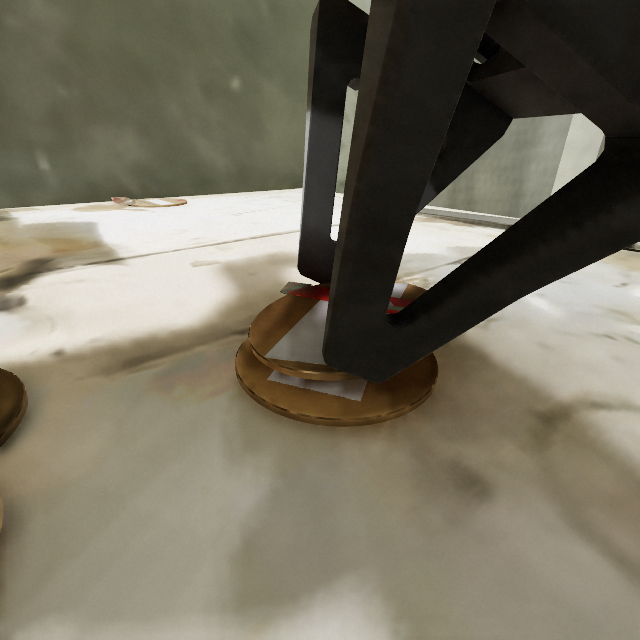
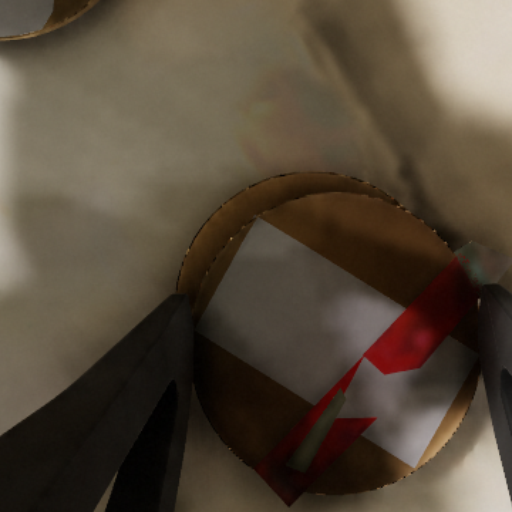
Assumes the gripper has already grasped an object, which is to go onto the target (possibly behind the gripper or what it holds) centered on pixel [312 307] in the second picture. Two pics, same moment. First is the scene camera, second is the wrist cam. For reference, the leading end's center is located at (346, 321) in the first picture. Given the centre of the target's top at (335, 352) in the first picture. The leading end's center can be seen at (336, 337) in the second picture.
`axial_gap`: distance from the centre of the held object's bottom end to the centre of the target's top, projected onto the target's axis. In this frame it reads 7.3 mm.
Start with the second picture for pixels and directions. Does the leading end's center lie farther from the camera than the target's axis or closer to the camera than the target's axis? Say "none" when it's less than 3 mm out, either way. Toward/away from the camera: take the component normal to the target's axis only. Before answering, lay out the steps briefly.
The second picture: leading end at (336, 337), target at (312, 307)
The first picture: leading end at (346, 321), target at (335, 352)
Let g be the gap along the axis, d the offset away from the second picture's camera, and s the offset to the right in the second picture
s ≈ 4.4 mm
In the second picture it looks 5.6 mm out along the axis: 0.3 g + 0.95 d - 0.06 s = 5.6
In the first picture it looks 9.0 mm out along the axis: 0.86 g + 0.12 d + 0.49 s = 9.0
Solving: g = 7.4 mm, d = 3.8 mm
Final answer: Farther

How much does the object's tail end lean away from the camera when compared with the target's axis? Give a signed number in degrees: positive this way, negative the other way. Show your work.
If it were straight, the object would be seen about 20° from end-on
It's seen about 12° from end-on
Its tail end leans 20 - 12 = 8° closer to the camera, so its leading end points farther from the camera
Final answer: -8

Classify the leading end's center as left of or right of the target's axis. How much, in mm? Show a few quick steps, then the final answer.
Leading end at (336, 337), target at (312, 307)
Gap along the axis ≈ 7.3 mm
Pushed straight on, it lands at (335, 324)
Its miss has a component of 21.8 px right
Scale that way ≈ 4.9 px/mm
Offset = 21.8 / 4.9 = 4.4 mm
Final answer: 4.4 mm right

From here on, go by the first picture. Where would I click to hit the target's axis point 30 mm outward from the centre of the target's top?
(340, 247)

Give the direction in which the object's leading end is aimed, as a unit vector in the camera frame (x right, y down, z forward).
[0.13, 0.88, 0.45]

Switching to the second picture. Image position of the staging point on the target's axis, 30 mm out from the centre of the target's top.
(312, 369)

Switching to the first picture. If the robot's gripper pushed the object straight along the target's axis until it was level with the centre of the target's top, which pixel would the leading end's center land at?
(345, 343)

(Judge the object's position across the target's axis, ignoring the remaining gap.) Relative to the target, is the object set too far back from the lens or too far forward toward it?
Too far back from the lens, 5.3 mm.
